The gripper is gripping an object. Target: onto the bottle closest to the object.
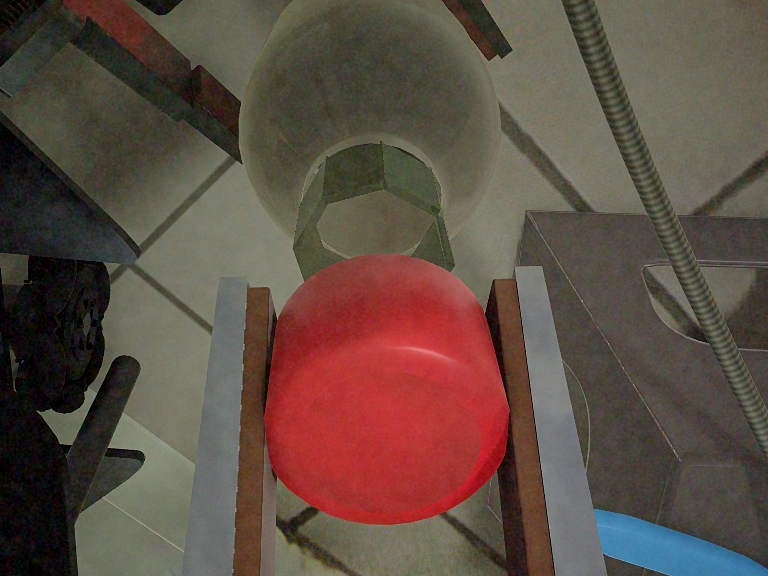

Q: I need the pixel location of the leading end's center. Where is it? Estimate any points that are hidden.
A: [381, 339]

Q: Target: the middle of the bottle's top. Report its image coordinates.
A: [374, 257]

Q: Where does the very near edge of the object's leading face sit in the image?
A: [379, 249]

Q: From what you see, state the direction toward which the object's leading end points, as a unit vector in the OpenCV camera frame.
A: [-0.04, -0.53, 0.85]

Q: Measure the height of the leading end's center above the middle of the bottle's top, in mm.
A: 14.8 mm

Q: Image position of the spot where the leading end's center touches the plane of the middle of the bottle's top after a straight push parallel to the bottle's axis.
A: [380, 292]

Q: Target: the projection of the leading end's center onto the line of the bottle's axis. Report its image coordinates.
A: [375, 302]

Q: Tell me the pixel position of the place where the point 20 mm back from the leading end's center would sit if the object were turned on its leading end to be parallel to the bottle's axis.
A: [383, 422]

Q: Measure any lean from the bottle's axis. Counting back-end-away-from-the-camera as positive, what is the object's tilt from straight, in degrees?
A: 4 degrees

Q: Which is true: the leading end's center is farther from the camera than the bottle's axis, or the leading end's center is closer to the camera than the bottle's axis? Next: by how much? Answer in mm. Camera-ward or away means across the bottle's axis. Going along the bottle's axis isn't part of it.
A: farther, 6.3 mm

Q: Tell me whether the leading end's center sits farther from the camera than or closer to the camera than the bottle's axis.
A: farther

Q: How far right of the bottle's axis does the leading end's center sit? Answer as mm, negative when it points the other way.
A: +0.8
